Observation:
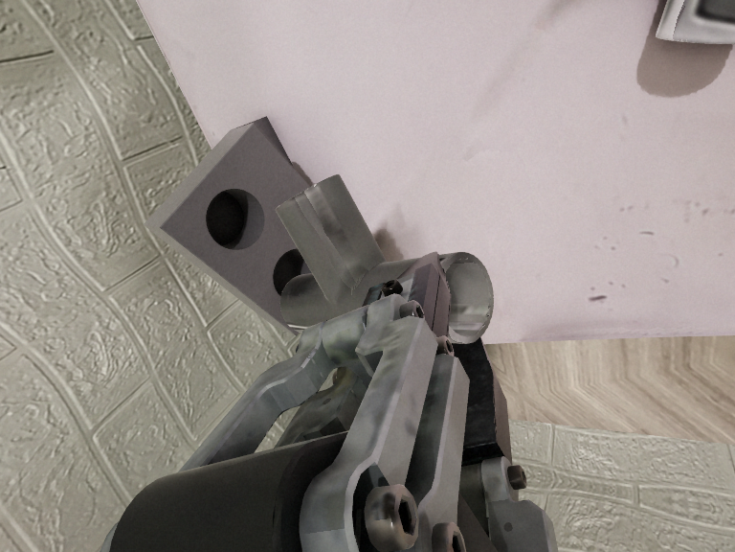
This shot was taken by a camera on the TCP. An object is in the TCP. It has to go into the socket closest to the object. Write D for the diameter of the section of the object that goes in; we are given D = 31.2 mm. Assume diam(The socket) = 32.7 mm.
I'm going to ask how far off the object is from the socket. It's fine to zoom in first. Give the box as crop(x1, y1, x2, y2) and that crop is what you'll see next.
crop(210, 210, 400, 400)
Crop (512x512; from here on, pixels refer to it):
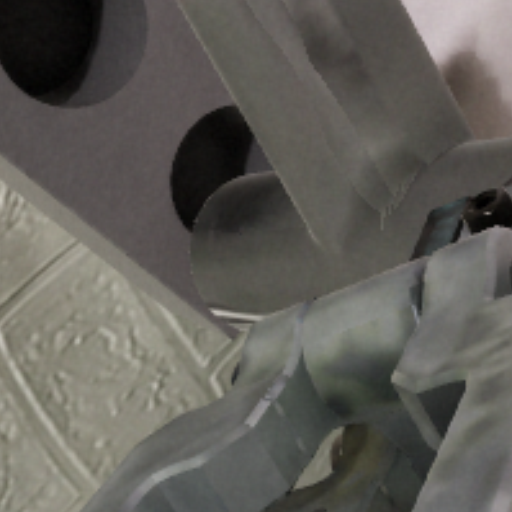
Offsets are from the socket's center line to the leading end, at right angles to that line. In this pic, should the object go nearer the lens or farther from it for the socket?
Farther
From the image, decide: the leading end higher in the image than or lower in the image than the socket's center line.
Lower
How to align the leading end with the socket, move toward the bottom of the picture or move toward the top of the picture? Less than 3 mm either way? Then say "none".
Up
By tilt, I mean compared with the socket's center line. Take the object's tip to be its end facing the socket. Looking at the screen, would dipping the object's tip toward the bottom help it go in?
No
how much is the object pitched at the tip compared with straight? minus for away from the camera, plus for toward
-4°
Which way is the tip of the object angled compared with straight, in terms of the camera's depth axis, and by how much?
Away from the camera, 4°
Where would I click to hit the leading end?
(259, 252)
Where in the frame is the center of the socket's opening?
(236, 177)
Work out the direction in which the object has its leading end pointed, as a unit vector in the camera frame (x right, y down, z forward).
[-0.62, 0.07, 0.78]
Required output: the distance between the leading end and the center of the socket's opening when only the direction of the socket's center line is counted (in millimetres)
32
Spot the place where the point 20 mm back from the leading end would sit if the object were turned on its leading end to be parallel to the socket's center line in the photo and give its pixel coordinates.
(317, 272)
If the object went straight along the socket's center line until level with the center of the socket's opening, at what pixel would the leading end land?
(182, 226)
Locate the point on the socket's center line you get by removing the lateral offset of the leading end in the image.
(317, 197)
